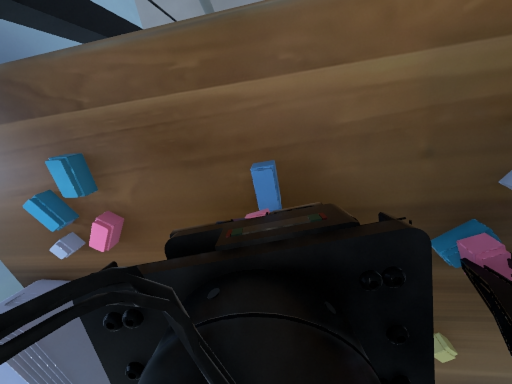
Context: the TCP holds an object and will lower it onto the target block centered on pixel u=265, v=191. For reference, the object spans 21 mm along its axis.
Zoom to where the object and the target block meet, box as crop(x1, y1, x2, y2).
crop(200, 130, 360, 290)
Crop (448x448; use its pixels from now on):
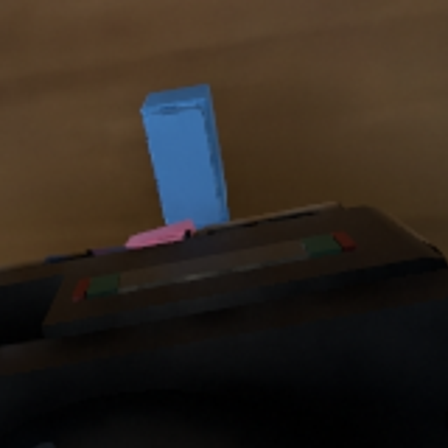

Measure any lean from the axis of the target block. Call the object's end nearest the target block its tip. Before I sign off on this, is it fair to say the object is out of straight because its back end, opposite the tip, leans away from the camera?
No

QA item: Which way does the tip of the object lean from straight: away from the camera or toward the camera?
The tip leans 22° away from the camera.

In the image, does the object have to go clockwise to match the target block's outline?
Yes.

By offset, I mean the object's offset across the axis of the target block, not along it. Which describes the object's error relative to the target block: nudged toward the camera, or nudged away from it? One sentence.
It's nudged away from the camera.

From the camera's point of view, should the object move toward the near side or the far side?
Toward the near side.

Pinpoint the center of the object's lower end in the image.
[170, 259]

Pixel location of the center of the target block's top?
[184, 172]

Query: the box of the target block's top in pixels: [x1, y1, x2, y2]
[142, 107, 223, 229]

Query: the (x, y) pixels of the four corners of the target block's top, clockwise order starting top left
[142, 117], [203, 107], [223, 223], [167, 229]

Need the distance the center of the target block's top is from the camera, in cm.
16.2 cm

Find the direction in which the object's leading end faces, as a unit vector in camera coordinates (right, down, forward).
[0.06, -0.05, 1.00]

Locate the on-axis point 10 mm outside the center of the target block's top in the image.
[181, 186]

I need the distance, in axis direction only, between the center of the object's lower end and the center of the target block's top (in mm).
9.5 mm

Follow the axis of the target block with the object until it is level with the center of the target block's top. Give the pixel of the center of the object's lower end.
[173, 242]
